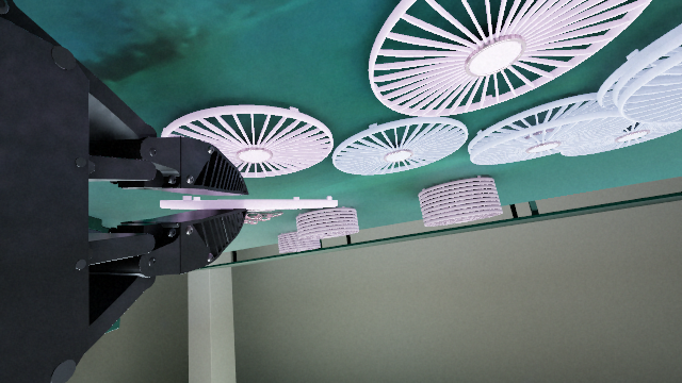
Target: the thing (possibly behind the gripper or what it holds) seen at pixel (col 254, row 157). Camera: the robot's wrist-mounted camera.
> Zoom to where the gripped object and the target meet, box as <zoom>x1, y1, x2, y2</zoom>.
<zoom>120, 100, 360, 340</zoom>
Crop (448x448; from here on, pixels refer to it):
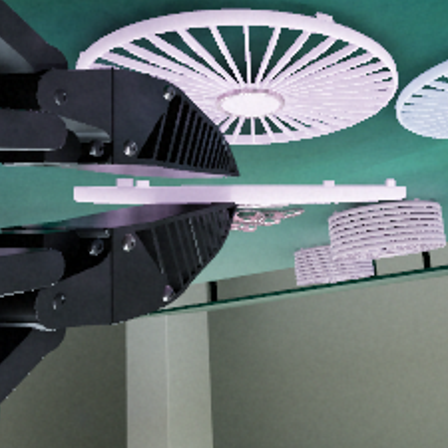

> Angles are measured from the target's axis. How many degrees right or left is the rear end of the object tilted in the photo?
4° left.

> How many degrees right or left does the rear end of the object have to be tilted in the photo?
4° right.

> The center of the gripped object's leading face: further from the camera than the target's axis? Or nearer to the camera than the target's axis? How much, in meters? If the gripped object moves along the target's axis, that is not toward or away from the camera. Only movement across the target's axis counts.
Can't tell exactly from this view: probably between 0.000 m and 0.011 m further. A closer look or another angle would help.

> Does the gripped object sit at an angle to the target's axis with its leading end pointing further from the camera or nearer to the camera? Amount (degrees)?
nearer, 14°

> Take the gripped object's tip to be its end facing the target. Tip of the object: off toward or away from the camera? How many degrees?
Toward, 14°

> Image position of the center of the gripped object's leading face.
(254, 179)

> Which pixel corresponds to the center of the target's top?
(250, 107)

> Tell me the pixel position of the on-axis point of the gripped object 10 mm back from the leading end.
(253, 201)

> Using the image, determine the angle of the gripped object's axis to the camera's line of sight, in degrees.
90°

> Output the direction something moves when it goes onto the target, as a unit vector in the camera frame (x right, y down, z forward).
[-0.13, -0.96, 0.23]

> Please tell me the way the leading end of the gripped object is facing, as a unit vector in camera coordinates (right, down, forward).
[0.00, -1.00, 0.03]

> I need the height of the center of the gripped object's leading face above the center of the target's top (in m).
0.035 m

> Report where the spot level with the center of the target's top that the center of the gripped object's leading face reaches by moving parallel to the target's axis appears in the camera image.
(249, 110)
